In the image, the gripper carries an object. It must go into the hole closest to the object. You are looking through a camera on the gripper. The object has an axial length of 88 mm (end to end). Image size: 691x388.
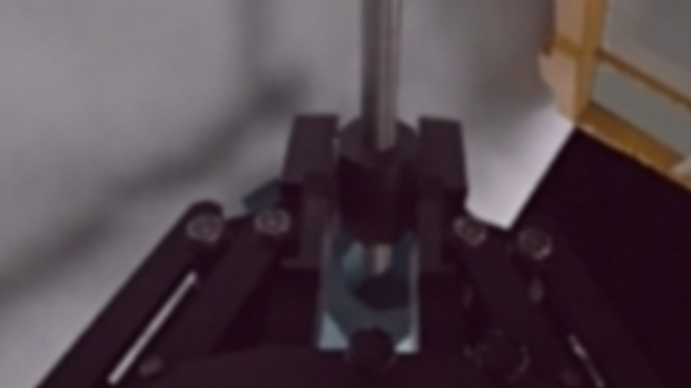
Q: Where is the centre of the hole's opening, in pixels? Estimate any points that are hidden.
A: (386, 269)

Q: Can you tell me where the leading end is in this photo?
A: (375, 269)

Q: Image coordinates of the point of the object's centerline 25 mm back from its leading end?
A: (376, 181)

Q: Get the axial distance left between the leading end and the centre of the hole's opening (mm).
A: 1.3 mm

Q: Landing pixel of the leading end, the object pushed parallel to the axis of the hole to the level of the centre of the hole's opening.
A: (375, 271)

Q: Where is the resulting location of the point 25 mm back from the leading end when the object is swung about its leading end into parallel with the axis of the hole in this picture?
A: (375, 216)

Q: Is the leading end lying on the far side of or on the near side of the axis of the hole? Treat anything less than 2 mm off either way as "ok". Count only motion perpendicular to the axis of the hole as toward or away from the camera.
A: ok

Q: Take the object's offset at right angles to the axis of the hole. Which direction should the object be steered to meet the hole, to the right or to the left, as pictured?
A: It should be steered to the right.

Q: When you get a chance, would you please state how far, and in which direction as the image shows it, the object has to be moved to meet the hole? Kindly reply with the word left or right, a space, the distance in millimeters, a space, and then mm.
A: right 2.3 mm

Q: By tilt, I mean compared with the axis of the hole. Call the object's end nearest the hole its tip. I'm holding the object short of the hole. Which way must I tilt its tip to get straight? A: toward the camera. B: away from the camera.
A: B

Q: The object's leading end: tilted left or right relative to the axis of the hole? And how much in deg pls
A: 0 degrees

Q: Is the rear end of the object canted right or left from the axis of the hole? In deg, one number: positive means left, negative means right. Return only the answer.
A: 0
